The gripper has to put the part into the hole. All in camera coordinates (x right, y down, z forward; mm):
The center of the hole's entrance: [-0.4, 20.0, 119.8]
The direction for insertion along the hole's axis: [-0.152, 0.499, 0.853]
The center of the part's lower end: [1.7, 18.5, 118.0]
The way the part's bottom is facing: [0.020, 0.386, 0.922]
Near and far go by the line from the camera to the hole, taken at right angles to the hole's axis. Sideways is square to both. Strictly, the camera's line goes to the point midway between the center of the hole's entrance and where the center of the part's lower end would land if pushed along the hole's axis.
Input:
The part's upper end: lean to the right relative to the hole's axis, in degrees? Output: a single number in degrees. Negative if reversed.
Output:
-6.2
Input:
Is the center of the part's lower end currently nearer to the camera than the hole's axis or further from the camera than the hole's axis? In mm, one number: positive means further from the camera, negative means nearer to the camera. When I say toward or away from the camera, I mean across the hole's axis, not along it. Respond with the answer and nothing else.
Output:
+1
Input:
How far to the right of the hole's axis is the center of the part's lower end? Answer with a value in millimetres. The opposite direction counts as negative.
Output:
+1
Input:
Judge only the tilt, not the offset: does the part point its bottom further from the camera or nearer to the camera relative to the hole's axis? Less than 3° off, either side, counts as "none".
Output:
further
